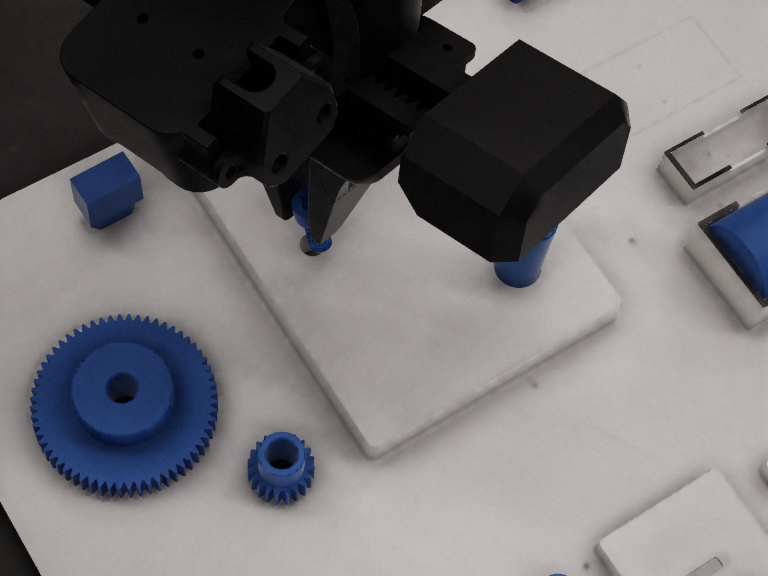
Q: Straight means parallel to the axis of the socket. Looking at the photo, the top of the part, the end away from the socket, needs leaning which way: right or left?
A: right

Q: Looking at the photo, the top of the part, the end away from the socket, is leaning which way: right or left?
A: left

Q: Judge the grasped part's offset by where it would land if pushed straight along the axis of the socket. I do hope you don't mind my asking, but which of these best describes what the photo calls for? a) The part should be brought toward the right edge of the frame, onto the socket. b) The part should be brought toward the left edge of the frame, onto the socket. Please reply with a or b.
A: b

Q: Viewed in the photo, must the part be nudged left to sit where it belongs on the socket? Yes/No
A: Yes

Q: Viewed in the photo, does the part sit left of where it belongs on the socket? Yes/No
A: No
